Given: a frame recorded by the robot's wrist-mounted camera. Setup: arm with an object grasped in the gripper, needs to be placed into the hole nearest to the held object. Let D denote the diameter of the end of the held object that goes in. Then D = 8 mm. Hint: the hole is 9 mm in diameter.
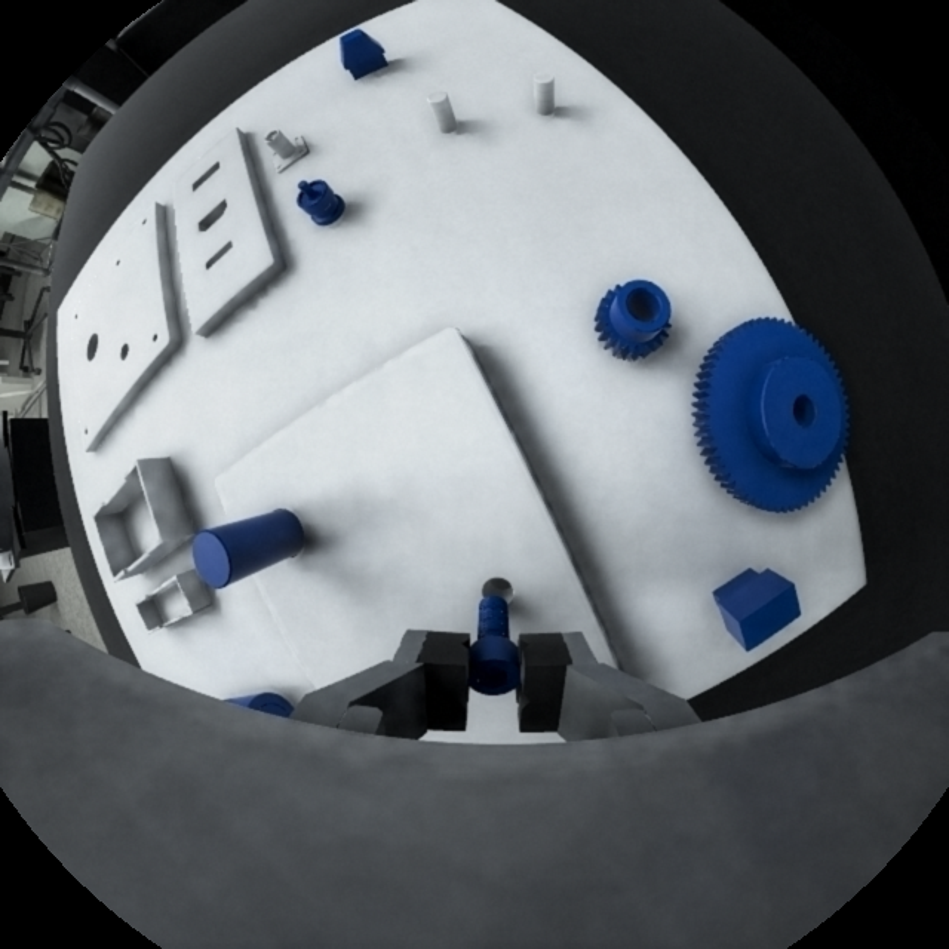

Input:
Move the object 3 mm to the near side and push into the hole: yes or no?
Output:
No. Swing the object's tail end 10 degrees left and 10 degrees to the near side, pivoting on its leading end. Then make that move, and push it straight in.
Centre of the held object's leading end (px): (493, 606)
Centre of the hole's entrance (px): (497, 592)
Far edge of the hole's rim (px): (493, 606)
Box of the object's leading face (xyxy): [479, 594, 507, 617]
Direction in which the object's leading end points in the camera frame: [0.04, -0.29, 0.96]
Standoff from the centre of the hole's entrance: 5 mm
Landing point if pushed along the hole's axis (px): (495, 599)
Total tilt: 14 degrees
